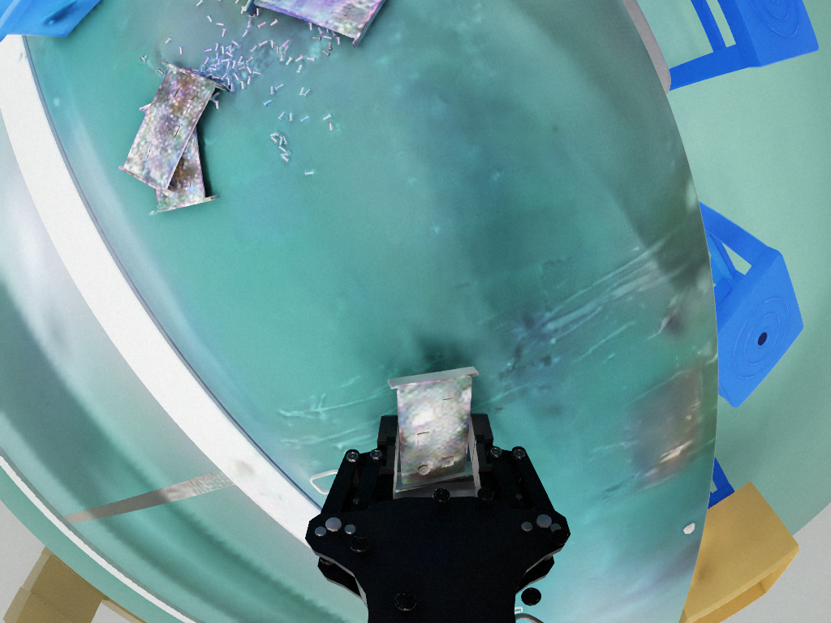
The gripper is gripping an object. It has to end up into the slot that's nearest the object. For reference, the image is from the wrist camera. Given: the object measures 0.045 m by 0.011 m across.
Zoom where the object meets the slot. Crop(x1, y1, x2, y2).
crop(340, 360, 510, 530)
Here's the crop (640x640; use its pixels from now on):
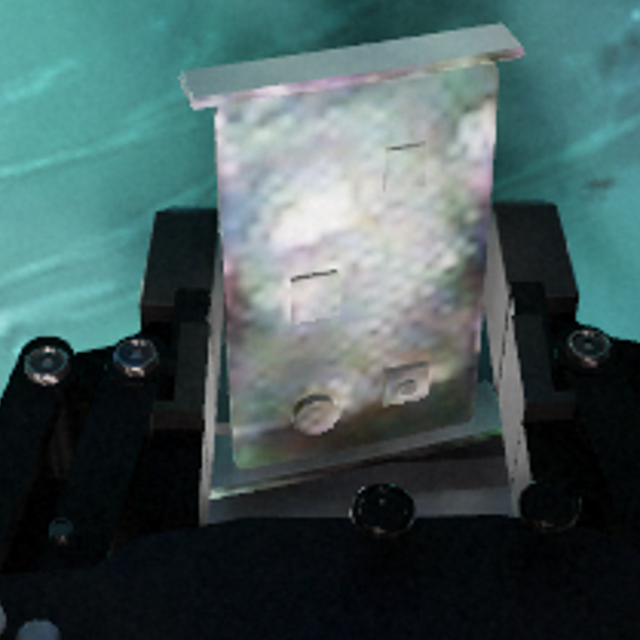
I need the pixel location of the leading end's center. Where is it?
(351, 444)
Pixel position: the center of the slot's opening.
(352, 456)
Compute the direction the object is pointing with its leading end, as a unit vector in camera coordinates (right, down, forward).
[0.02, 0.94, 0.34]
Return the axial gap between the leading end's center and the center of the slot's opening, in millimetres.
3 mm
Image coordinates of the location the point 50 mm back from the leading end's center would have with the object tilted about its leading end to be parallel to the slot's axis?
(345, 170)
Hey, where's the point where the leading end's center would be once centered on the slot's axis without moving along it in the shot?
(352, 445)
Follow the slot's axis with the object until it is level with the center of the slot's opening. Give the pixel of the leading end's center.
(351, 456)
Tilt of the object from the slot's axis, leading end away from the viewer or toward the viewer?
toward
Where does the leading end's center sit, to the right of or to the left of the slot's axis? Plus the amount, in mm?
0 mm
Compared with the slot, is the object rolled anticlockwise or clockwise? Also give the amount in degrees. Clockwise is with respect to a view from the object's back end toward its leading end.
anticlockwise, 15 degrees
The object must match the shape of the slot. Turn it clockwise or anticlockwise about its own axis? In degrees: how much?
clockwise, 15 degrees
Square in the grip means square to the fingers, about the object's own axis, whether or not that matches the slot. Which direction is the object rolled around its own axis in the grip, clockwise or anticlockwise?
anticlockwise
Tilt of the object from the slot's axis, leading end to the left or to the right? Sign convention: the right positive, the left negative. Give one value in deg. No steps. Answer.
-1
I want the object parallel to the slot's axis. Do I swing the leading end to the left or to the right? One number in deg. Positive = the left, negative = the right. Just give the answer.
-1
